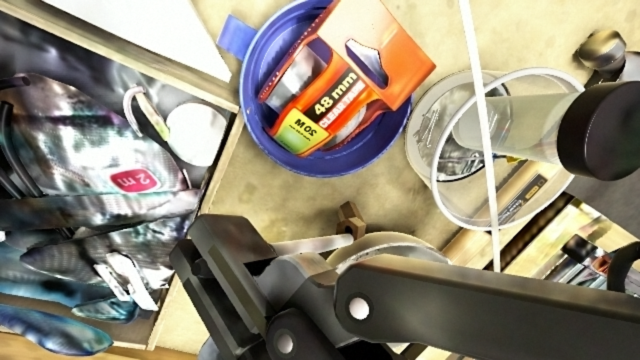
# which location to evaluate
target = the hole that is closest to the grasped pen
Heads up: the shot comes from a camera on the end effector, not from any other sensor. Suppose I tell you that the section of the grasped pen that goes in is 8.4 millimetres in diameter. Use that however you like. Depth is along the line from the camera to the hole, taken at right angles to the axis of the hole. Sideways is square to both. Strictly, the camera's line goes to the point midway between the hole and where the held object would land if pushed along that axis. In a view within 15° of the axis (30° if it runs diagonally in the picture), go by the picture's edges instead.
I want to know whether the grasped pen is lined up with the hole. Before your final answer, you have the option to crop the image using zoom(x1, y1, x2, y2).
zoom(300, 190, 400, 290)
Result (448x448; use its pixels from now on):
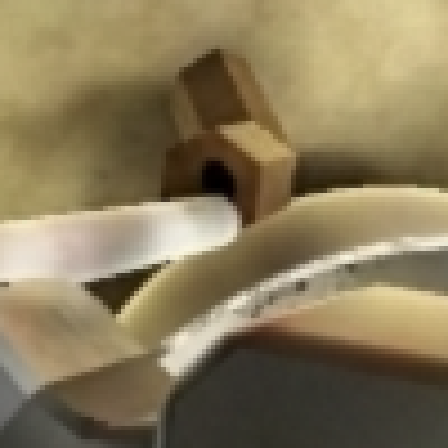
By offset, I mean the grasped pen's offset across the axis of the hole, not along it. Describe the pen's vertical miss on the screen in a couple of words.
Too far down
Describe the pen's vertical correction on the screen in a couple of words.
Move it up
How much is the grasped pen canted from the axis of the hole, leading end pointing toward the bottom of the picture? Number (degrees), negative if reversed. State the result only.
4
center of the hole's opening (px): (209,186)
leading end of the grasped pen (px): (216,220)
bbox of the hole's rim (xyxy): [183, 158, 235, 214]
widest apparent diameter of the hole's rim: 56 px
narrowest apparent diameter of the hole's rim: 52 px
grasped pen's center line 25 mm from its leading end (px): (169,230)
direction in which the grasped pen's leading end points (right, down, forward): [0.38, 0.14, 0.91]
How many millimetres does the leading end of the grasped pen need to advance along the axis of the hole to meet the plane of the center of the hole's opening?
Hard to tell from this far: roughly 0 to 14 mm. A closer look would settle it.
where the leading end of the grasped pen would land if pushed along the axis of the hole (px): (217,220)
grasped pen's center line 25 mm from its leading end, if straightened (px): (171,241)
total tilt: 4°
